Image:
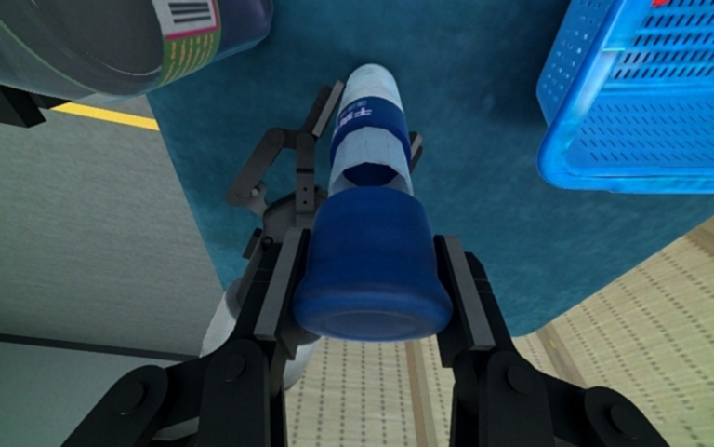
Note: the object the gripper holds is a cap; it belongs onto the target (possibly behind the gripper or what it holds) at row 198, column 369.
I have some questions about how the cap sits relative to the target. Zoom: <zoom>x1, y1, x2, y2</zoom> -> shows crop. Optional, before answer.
<zoom>220, 140, 490, 410</zoom>
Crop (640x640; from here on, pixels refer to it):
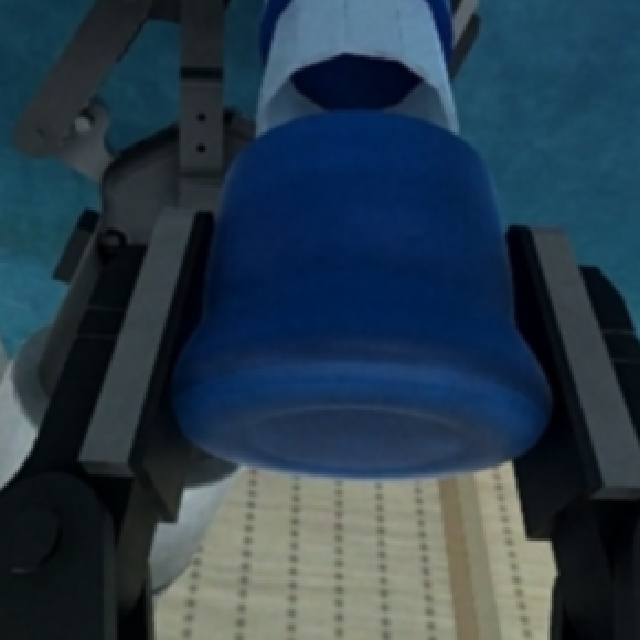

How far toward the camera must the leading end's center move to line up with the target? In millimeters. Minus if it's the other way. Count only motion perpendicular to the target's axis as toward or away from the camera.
0

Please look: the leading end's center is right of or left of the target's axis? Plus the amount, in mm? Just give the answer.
right, 1 mm

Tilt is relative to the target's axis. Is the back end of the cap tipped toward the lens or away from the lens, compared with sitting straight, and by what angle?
Away from the lens, 10°

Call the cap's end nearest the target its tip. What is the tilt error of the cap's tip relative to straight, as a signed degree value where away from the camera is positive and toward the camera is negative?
-10°

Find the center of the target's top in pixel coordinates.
(354, 138)

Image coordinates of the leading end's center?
(357, 207)

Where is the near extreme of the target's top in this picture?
(355, 44)

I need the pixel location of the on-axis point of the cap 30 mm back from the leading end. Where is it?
(355, 382)

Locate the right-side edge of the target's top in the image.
(457, 138)

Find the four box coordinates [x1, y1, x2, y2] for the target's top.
[254, 44, 458, 211]

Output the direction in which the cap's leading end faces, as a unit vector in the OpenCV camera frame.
[0.04, -0.79, 0.61]

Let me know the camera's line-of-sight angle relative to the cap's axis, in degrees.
53 degrees

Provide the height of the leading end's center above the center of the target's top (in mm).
19 mm

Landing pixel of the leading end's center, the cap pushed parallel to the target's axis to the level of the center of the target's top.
(357, 138)
